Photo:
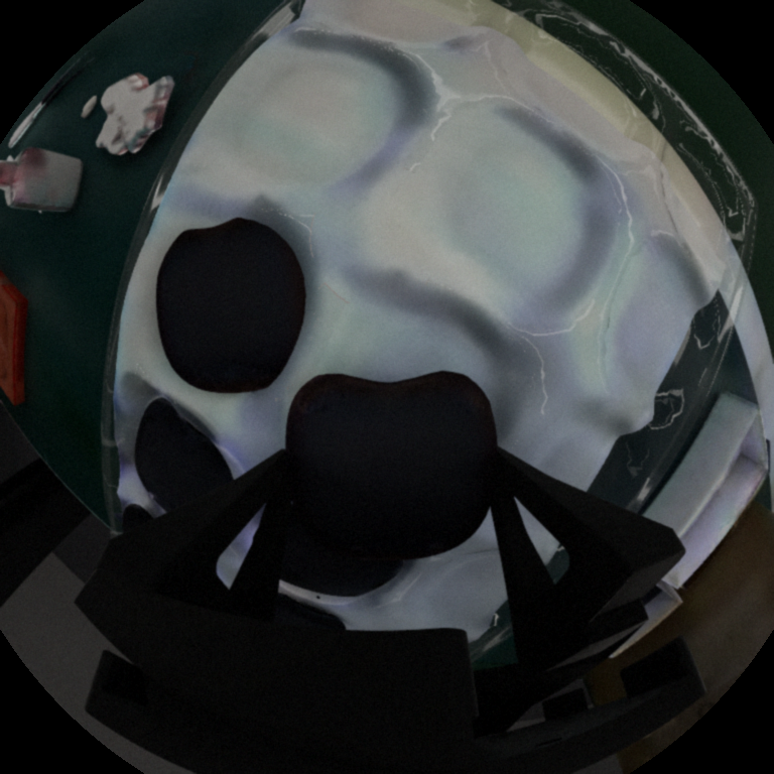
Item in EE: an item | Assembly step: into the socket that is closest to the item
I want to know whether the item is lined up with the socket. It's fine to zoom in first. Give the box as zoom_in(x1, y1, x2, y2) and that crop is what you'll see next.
zoom_in(230, 300, 660, 730)
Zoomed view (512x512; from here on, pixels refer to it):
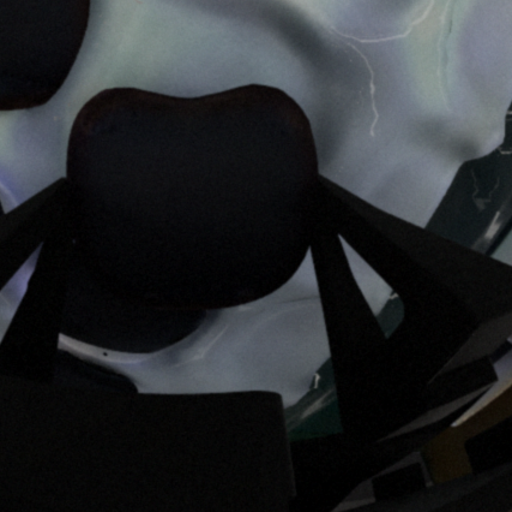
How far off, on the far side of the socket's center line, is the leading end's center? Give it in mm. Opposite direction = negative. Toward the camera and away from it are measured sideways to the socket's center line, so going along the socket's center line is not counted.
9.1
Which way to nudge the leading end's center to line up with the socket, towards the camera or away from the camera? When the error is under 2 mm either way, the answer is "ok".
Towards
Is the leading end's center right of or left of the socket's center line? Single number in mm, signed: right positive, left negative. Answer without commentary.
-17.3
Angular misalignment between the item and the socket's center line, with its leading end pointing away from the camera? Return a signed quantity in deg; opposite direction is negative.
9.0
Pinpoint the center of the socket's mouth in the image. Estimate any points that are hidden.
(235, 141)
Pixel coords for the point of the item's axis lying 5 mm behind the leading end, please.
(190, 209)
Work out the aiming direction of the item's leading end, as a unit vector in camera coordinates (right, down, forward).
[0.02, -0.14, 0.99]
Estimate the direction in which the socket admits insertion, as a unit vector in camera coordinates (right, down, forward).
[0.01, -0.29, 0.96]
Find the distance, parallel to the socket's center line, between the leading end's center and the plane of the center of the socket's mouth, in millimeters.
21.1 mm
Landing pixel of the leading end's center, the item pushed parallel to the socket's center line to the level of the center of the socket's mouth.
(190, 171)
